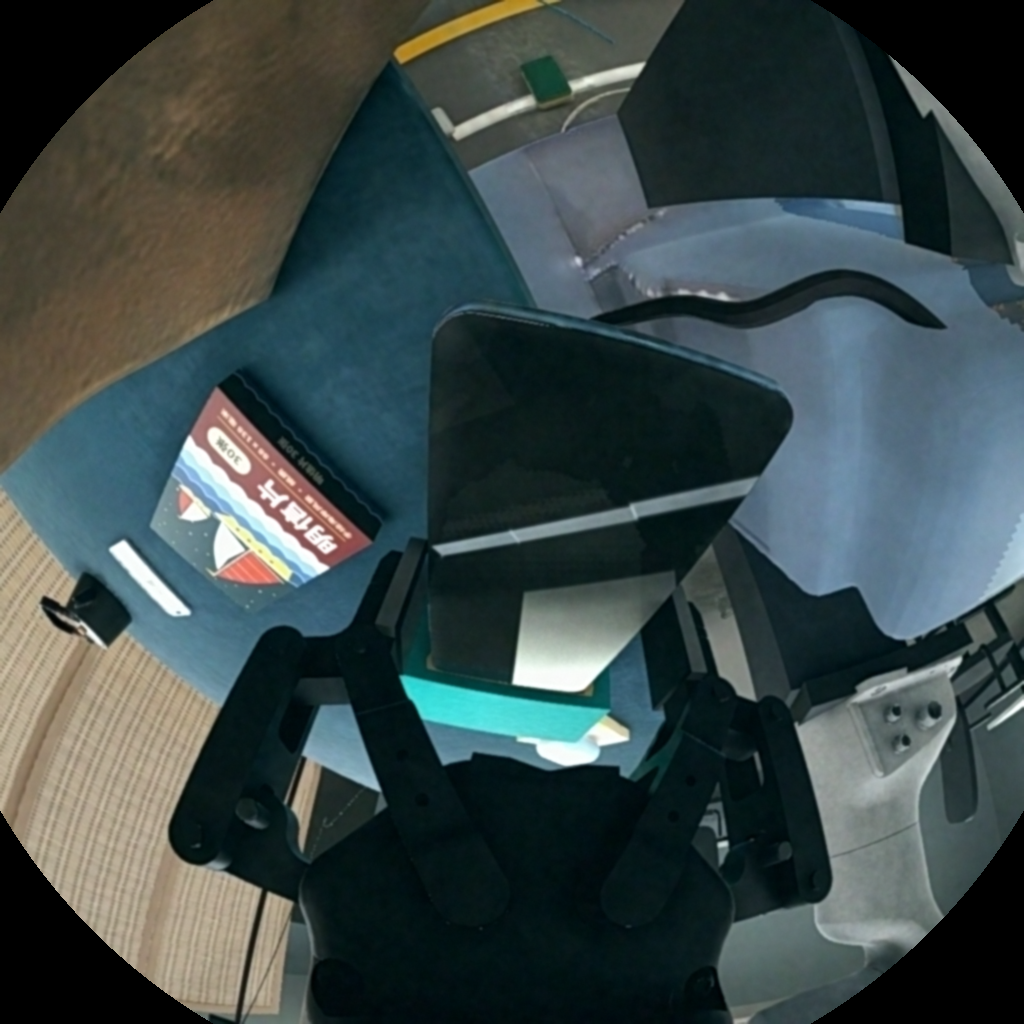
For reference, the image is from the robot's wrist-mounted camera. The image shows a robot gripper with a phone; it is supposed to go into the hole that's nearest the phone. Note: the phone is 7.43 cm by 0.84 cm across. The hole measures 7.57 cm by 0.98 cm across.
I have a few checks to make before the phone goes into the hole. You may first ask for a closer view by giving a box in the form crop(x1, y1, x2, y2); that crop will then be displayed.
crop(230, 160, 830, 760)
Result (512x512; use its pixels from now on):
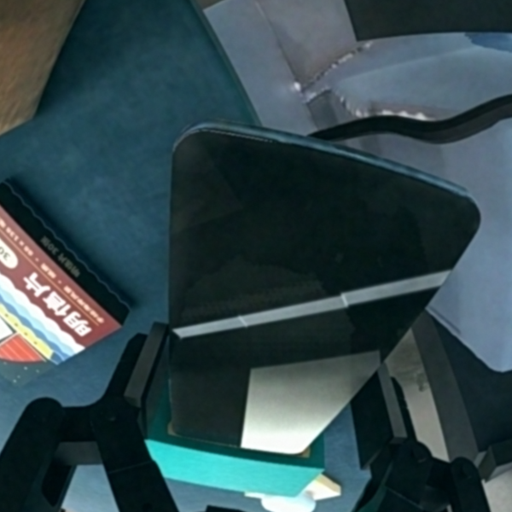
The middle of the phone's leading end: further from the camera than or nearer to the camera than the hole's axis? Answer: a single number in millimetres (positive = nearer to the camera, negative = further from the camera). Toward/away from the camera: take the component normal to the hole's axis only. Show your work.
Leading end at x=236, y=440, hole at x=240, y=439
Gap along the axis ≈ 2.4 mm
Pushed straight in, it lands at x=236, y=442
Its miss has a component of 3.8 px nearer to the camera
Scale that way ≈ 1.52 px/mm
Offset = 3.8 / 1.52 = 2.5 mm
Final answer: 2.5
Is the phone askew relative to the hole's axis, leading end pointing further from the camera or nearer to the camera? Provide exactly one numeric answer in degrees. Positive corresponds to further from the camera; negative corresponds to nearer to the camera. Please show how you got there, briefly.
If it were straight, the phone would be seen about 28° from end-on
It's seen about 21° from end-on
Its back end leans 28 - 21 = 7° nearer to the camera, so its leading end points further from the camera
Final answer: 7
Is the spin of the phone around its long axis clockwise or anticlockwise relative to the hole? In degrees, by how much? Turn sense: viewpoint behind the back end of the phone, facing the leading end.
1° anticlockwise
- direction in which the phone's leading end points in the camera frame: [-0.15, 0.67, 0.73]
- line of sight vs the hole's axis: 28°
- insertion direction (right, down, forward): [-0.18, 0.74, 0.65]
